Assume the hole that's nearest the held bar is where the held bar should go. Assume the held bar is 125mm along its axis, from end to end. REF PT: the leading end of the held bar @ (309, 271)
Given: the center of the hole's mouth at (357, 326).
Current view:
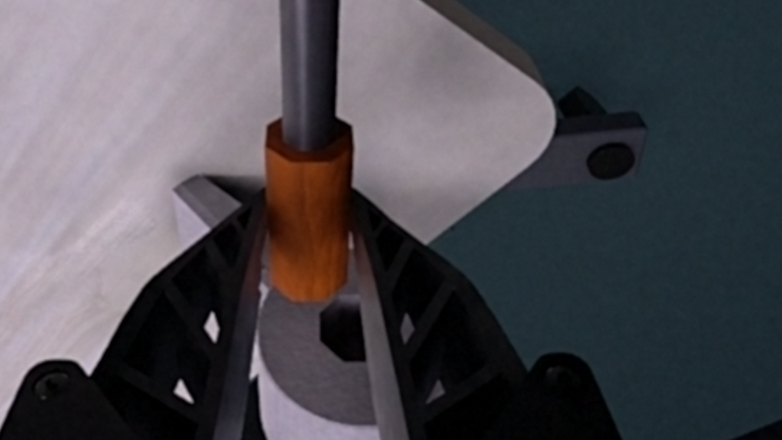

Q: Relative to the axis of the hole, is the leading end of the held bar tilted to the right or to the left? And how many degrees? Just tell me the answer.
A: right, 1°
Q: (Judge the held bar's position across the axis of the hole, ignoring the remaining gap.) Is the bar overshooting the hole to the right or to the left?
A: left
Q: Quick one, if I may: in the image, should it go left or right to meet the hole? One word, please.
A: right
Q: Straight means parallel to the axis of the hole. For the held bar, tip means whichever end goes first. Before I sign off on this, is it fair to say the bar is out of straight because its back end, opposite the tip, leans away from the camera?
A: Yes
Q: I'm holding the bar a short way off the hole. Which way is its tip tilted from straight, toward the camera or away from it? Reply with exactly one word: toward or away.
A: toward
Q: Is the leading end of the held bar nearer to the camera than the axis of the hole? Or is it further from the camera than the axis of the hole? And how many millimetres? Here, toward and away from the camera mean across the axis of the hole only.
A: nearer, 4.5 mm
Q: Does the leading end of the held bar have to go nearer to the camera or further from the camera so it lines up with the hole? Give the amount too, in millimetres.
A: further, 4.5 mm
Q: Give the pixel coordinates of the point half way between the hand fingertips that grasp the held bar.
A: (309, 195)
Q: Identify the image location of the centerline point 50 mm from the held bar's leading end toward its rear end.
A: (309, 85)
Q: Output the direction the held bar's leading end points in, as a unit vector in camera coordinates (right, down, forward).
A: [-0.01, 0.82, 0.58]
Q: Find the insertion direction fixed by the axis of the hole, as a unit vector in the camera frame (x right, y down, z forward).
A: [-0.02, 0.77, 0.63]
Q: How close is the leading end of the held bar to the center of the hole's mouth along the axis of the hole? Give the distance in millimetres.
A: 27.3 mm
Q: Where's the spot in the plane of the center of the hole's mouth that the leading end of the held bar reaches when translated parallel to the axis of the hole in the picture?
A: (307, 338)
